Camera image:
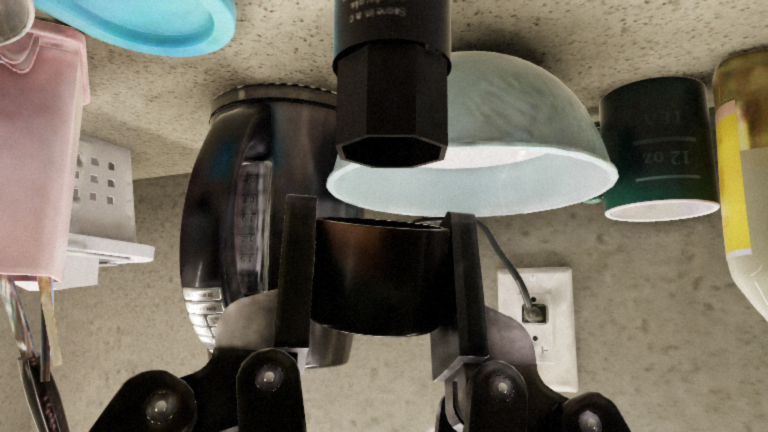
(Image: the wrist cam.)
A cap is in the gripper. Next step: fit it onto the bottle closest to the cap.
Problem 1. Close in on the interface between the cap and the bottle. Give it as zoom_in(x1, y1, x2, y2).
zoom_in(290, 70, 550, 330)
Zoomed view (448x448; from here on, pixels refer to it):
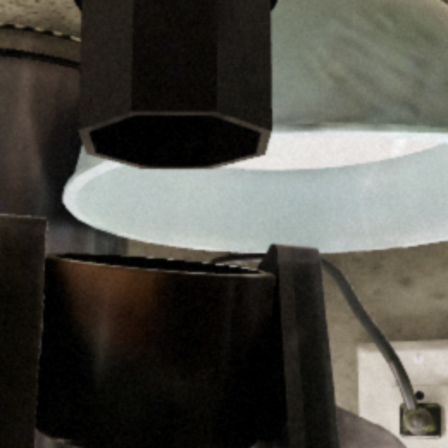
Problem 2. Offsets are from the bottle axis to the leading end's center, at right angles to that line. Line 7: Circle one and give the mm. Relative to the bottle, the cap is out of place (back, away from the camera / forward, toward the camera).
Back, away from the camera, 6 mm
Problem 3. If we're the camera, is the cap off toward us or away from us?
away from us
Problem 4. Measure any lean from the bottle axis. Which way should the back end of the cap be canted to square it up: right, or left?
It should be canted right.
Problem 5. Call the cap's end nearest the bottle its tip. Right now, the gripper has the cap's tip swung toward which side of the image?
Right
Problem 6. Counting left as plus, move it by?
-2 mm
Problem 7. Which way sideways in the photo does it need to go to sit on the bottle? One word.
right
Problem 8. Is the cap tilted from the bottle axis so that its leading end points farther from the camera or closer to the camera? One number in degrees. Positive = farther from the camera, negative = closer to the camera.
-14
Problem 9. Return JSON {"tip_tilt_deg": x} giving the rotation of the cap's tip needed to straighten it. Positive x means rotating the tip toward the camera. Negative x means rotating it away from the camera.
{"tip_tilt_deg": -14}
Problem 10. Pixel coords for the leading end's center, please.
[159, 261]
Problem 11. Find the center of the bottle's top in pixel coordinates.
[174, 143]
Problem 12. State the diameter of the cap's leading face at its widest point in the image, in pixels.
234 px
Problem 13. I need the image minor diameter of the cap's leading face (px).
15 px
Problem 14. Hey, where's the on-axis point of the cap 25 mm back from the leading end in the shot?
[142, 432]
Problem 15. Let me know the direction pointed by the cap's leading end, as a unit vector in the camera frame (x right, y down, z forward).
[0.10, -0.99, -0.05]
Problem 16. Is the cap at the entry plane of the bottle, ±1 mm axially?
No
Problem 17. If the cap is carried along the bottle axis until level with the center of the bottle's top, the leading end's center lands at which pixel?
[160, 155]
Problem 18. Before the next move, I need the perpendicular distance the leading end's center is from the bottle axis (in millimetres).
6 mm
